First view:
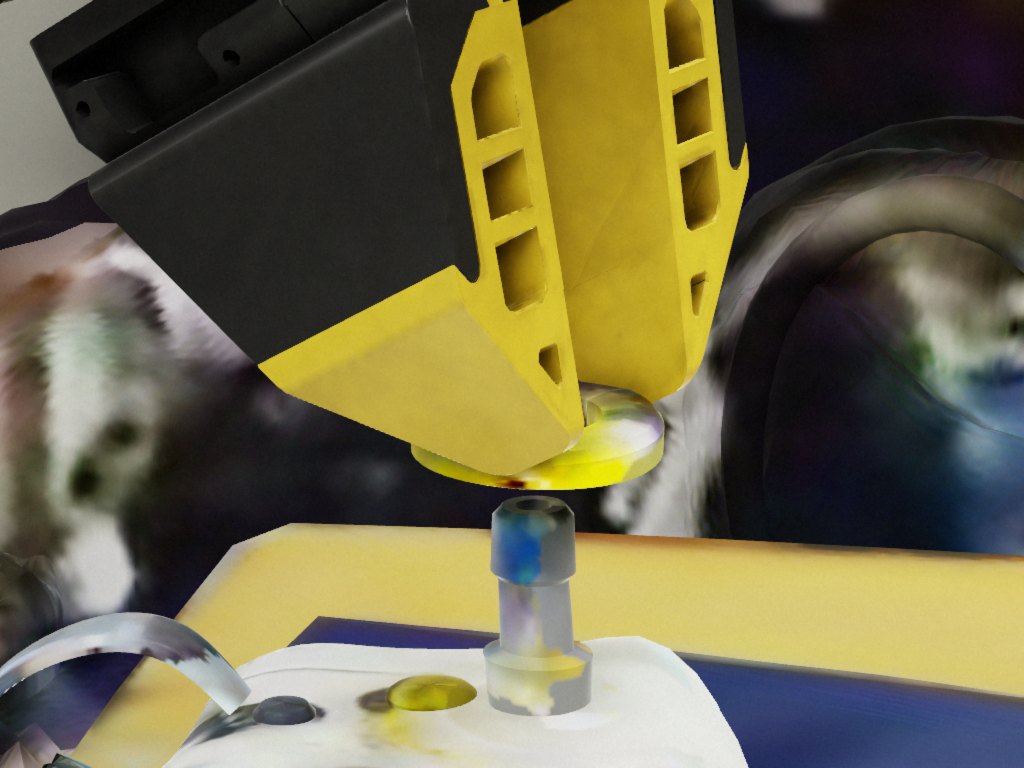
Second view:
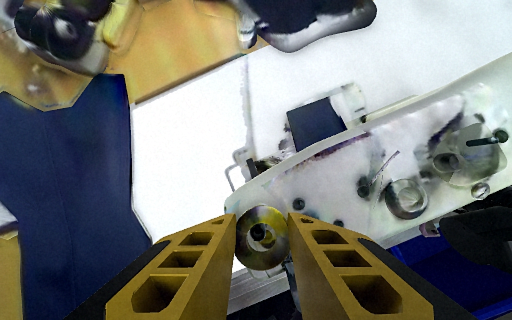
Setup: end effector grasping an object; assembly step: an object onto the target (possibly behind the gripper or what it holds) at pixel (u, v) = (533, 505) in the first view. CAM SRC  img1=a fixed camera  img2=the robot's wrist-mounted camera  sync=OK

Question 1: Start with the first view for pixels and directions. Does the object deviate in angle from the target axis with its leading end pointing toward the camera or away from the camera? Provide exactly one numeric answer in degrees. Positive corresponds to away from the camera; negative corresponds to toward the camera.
1
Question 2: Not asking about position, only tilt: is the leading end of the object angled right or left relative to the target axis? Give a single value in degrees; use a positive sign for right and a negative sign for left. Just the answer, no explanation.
-1
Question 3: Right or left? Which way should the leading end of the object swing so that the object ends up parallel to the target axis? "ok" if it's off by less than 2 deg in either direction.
ok
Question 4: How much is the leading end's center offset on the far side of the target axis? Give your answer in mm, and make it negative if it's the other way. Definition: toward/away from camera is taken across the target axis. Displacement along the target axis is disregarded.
-3.3
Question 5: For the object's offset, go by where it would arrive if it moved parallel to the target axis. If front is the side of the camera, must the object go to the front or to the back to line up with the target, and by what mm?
To the back, 3.3 mm.
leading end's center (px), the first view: (539, 450)
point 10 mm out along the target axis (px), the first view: (533, 438)
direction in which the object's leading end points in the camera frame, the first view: [-0.02, 0.96, 0.29]
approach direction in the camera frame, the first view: [0.01, 0.96, 0.28]
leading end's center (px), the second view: (261, 235)
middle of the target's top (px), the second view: (257, 233)
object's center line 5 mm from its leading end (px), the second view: (261, 238)
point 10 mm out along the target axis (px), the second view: (257, 240)
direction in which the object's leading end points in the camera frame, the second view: [0.04, 0.11, 0.99]
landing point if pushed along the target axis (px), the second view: (261, 229)
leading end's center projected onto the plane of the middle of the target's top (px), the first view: (540, 512)
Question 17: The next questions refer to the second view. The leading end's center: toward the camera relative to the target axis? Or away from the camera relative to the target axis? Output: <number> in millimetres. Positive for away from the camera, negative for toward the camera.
-2.7
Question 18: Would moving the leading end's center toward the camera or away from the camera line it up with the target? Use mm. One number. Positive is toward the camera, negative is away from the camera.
-2.7
